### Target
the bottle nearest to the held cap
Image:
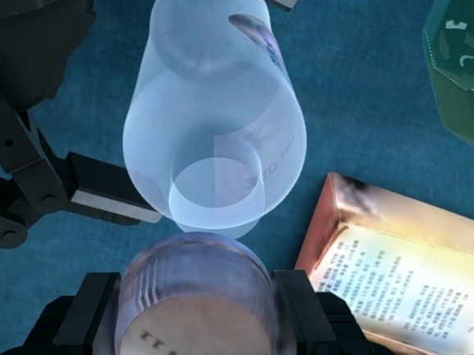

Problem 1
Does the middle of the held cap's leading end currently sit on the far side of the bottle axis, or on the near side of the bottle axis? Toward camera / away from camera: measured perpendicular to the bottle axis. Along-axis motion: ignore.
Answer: Far side

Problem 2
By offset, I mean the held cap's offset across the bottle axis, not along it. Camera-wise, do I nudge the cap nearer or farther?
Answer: nearer

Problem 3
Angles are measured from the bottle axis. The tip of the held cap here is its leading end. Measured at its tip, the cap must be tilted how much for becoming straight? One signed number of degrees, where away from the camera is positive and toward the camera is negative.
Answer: +4°

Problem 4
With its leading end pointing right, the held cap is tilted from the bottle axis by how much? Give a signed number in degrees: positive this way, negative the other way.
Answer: 0
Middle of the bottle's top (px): [217, 201]
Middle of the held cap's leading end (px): [196, 294]
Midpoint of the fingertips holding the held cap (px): [196, 326]
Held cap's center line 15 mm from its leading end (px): [196, 344]
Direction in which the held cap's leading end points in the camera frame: [-0.02, -0.43, 0.90]
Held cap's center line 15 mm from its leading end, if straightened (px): [196, 340]
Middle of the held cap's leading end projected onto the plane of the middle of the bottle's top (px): [195, 217]
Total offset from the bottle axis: 7.4 mm
